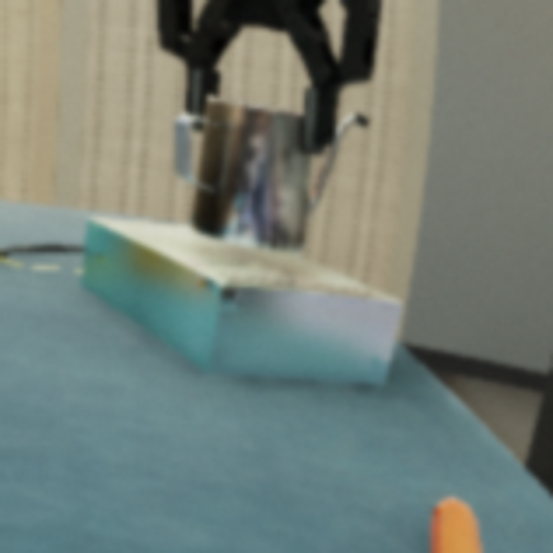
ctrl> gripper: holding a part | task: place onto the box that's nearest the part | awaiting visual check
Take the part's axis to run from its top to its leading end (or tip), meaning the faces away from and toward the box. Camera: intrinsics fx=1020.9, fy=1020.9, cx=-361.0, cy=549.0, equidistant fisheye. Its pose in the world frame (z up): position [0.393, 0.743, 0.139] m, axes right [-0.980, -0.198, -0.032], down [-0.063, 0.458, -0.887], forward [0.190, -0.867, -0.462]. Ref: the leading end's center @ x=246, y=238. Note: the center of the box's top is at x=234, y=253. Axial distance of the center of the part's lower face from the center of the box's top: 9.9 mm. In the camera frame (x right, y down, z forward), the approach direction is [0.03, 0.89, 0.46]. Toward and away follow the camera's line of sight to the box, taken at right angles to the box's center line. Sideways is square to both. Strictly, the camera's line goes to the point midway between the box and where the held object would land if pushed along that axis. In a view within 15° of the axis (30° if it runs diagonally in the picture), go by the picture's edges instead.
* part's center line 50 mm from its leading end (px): x=256, y=154
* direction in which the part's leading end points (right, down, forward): [0.03, 0.88, 0.47]
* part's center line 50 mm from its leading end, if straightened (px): x=255, y=154
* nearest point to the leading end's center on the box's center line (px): x=236, y=236
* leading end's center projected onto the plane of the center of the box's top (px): x=244, y=255

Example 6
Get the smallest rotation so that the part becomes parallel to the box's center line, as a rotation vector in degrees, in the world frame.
[1, 0, 0]

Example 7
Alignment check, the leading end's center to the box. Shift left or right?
left

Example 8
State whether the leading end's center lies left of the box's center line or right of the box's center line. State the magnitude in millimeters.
right, 6.7 mm

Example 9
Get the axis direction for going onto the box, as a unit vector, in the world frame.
[0.00, 0.00, -1.00]

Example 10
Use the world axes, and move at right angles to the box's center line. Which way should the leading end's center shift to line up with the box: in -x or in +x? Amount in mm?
Unclear from this view: somewhere between 4.0 mm +x and 14.0 mm +x. I'd look again from closer, or from another side.
